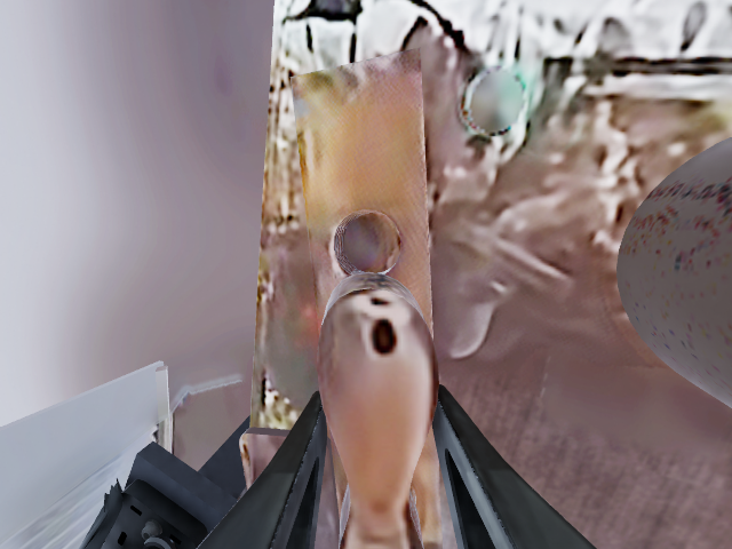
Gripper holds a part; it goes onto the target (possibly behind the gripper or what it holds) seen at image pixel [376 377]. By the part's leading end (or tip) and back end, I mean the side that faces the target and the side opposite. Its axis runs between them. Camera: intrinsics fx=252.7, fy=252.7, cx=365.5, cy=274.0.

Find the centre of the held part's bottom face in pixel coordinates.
(373, 417)
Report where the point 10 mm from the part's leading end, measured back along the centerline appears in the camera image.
(373, 435)
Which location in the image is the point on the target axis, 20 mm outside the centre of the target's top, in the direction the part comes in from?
(370, 401)
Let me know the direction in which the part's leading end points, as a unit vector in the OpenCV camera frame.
[0.03, -0.15, 0.99]
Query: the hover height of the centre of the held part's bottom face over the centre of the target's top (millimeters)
29.4
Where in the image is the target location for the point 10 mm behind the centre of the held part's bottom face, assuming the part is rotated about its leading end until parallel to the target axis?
(369, 435)
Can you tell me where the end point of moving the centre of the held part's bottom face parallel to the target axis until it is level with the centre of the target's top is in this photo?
(382, 377)
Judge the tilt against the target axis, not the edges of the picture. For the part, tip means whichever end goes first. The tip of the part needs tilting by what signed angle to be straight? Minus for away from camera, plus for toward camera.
+2.8°
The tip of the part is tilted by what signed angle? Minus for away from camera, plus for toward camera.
-2.8°
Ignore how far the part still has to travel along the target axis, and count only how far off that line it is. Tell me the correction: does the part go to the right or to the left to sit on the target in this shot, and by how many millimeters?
To the left, 2.9 millimeters
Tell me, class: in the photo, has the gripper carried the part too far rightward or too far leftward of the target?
It has carried it too far rightward.
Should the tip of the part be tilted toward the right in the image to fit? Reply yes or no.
yes
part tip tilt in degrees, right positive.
-9.3
